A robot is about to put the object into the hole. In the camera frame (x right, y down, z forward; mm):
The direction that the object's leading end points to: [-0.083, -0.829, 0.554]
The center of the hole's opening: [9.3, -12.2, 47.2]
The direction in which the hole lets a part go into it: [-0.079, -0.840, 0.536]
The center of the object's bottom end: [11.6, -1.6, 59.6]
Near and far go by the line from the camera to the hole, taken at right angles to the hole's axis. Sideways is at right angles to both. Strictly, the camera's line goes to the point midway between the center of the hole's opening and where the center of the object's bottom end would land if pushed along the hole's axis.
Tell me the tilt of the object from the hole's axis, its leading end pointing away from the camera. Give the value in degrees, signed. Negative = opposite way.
1

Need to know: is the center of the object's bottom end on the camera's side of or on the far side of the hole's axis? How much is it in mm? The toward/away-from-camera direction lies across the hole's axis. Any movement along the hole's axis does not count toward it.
Far side, 16 mm

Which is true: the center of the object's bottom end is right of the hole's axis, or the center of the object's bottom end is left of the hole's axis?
Left

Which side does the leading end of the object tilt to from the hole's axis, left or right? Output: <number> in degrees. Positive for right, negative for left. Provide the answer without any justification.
-1
